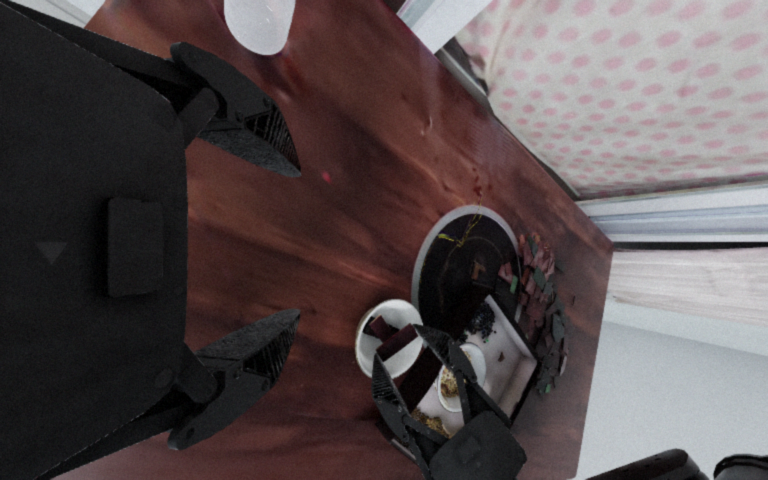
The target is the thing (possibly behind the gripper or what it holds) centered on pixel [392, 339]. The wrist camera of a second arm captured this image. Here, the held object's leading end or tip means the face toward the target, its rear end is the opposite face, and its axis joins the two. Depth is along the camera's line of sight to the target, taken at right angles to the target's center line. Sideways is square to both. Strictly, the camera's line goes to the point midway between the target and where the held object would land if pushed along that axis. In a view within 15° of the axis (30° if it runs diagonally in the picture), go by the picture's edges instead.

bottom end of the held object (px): [396, 342]
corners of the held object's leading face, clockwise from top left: [374, 349], [410, 322], [418, 335], [383, 362]
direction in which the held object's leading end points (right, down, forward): [-0.29, -0.14, 0.95]
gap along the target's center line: 10.5 mm
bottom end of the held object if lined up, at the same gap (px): [396, 342]
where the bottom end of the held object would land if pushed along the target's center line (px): [392, 339]
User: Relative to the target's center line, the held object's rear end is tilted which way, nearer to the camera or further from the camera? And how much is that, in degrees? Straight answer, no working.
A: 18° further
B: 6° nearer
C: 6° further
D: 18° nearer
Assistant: B
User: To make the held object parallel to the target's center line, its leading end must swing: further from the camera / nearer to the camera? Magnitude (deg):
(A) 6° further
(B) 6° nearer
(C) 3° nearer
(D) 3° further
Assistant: B
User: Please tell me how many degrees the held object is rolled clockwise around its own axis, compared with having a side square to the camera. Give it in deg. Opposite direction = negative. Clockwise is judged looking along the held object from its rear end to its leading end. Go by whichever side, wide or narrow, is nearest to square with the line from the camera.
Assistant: 0
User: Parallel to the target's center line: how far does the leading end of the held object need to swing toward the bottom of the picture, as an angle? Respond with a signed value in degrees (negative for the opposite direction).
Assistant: 14
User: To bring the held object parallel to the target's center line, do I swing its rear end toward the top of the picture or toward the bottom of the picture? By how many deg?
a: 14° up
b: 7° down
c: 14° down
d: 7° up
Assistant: a
